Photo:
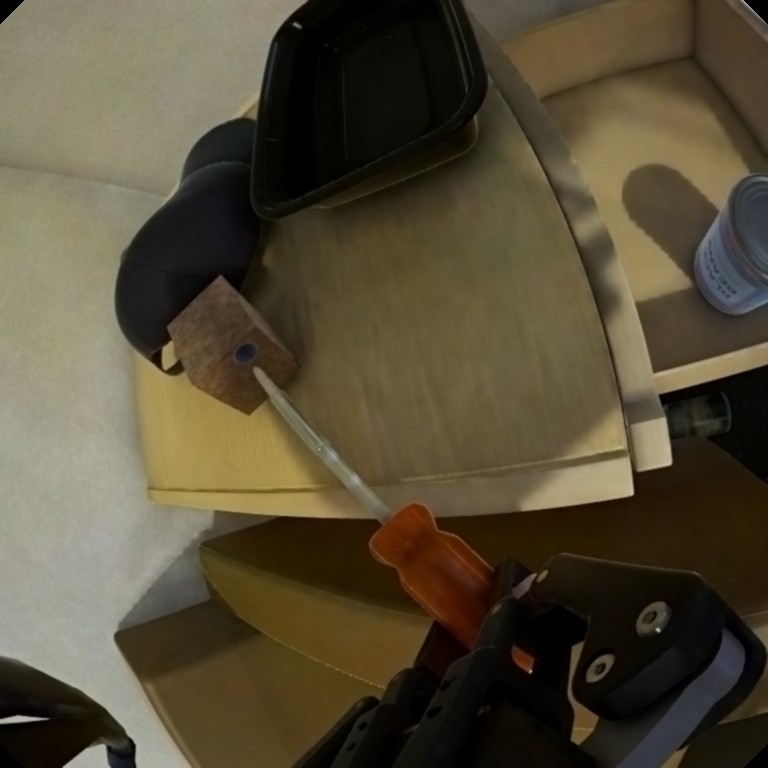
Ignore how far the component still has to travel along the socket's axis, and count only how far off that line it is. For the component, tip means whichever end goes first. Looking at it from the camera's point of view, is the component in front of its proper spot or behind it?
front

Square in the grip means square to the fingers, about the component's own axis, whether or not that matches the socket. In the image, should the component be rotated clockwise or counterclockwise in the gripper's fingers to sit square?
counterclockwise

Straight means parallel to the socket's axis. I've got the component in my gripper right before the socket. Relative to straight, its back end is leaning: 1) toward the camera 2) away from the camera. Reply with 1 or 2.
2

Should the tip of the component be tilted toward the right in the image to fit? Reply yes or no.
yes
